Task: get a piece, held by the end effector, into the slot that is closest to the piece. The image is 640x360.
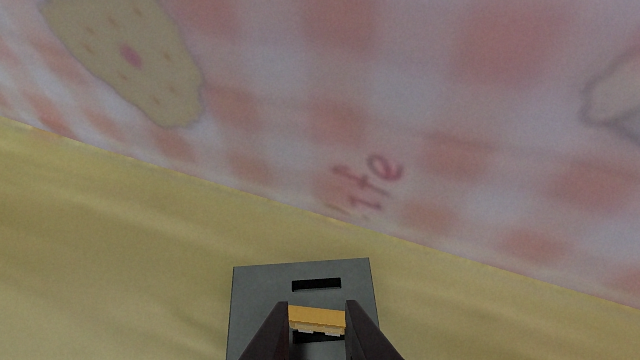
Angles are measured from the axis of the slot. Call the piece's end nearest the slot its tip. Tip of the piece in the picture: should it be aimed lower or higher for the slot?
higher
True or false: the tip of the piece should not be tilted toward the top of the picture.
False
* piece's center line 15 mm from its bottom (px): x=317, y=318
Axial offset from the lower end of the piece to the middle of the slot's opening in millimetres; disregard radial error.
Can't tell exactly from nearly end-on: about 2 to 16 mm. A look from the side would help.
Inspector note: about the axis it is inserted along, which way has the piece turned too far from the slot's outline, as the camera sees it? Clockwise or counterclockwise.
clockwise
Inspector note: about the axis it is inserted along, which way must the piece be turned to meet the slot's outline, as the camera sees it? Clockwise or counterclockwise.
counterclockwise
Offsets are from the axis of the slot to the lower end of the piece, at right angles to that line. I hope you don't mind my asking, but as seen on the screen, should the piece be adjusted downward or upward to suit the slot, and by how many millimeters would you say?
Upward, 1 mm
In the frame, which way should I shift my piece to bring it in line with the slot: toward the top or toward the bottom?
top
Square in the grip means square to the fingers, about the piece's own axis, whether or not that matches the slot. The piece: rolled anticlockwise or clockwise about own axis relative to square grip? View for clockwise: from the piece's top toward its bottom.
clockwise
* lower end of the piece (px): x=319, y=333
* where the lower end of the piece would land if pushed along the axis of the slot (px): x=319, y=337
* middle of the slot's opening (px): x=319, y=335
